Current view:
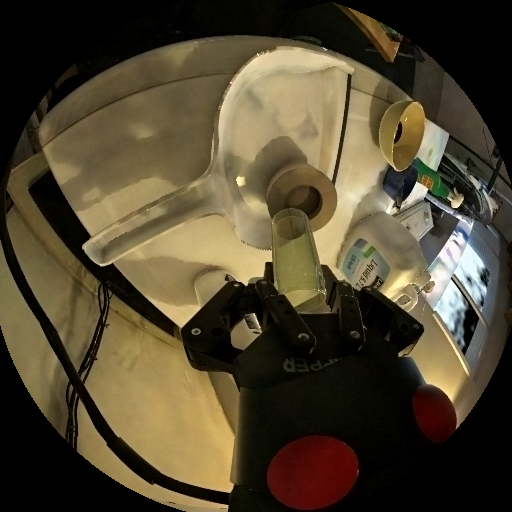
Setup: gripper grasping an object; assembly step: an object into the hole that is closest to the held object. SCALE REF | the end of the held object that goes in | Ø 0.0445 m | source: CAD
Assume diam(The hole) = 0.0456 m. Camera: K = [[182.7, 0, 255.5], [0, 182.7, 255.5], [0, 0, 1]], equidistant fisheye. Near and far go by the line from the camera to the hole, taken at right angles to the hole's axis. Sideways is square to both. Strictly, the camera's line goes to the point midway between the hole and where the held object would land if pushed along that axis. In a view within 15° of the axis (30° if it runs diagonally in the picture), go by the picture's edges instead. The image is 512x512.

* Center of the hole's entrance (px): (303, 203)
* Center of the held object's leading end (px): (290, 223)
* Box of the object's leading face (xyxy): [271, 207, 308, 237]
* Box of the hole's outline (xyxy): [283, 184, 322, 221]
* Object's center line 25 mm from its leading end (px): (292, 237)
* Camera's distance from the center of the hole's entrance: 21.3 cm
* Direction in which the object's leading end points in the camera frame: [0.04, -0.74, 0.67]
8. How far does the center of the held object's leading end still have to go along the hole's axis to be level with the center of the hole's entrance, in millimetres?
Hard to tell at this size: probably 0 to 13 mm. A closer look would settle it.
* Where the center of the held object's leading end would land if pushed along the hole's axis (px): (289, 221)
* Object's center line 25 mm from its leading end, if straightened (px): (293, 234)
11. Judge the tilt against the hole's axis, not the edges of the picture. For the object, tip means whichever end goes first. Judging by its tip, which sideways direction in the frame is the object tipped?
Right
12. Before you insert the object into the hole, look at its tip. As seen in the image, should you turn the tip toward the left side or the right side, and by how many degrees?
The left side, 5 degrees
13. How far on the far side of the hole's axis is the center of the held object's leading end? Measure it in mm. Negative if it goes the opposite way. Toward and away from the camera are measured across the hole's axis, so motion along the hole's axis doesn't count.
15.5
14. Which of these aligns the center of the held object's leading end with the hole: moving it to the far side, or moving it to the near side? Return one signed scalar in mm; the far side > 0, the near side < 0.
-15.5
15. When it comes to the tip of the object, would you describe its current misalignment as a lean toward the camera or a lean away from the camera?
Toward
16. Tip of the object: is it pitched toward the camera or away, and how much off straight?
Toward, 9°
